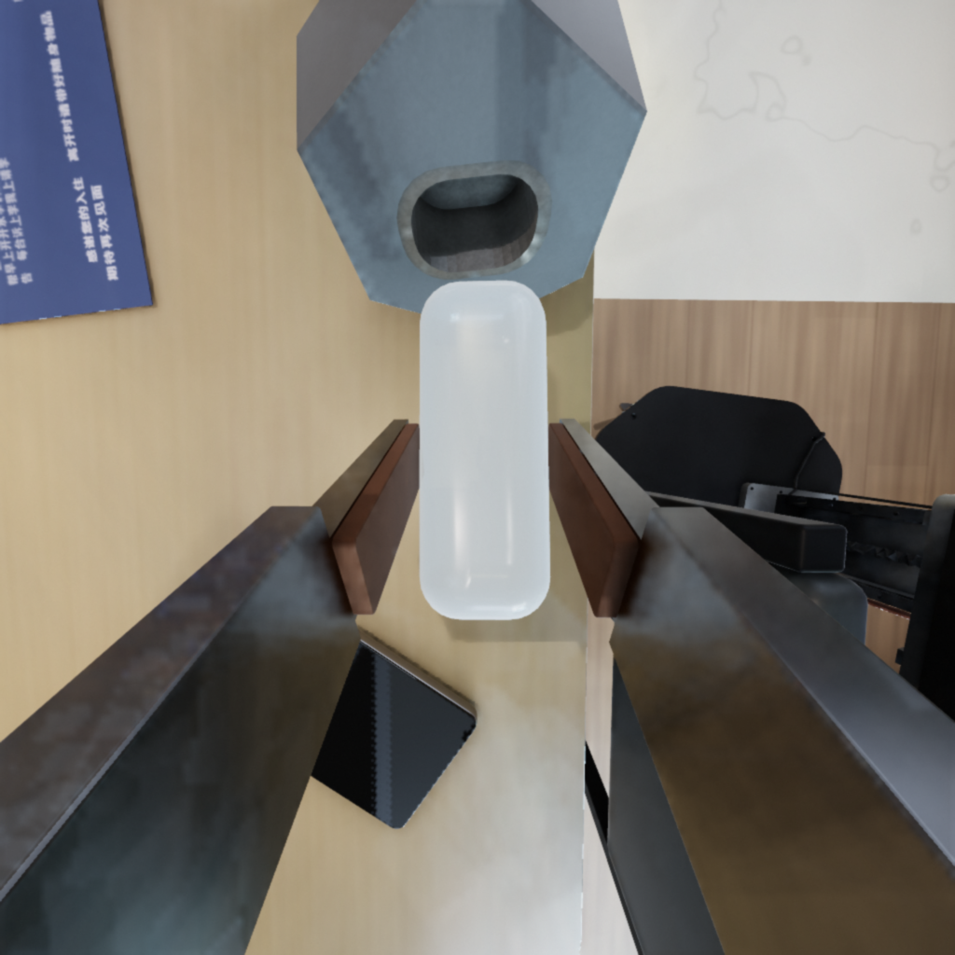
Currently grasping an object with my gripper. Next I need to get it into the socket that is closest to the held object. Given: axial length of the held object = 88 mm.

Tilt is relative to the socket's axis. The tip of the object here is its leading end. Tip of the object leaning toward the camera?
Yes
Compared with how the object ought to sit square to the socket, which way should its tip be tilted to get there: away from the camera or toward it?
Away from the camera
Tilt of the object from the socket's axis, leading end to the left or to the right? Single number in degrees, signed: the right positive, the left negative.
6
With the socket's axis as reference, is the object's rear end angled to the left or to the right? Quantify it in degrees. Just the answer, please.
6° left
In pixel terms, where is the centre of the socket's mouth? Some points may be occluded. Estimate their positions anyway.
(475, 230)
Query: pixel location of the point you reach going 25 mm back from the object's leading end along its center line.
(483, 381)
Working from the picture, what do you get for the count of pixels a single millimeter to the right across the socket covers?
3.5
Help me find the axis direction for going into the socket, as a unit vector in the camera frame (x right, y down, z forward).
[-0.11, -0.98, 0.18]
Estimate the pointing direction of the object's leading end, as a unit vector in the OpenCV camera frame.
[-0.01, -1.00, 0.04]
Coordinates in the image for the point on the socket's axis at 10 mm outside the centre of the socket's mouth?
(478, 260)
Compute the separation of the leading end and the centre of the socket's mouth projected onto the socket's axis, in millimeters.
21
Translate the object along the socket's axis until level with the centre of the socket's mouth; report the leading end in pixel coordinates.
(474, 230)
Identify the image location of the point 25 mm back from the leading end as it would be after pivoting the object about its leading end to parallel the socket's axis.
(492, 375)
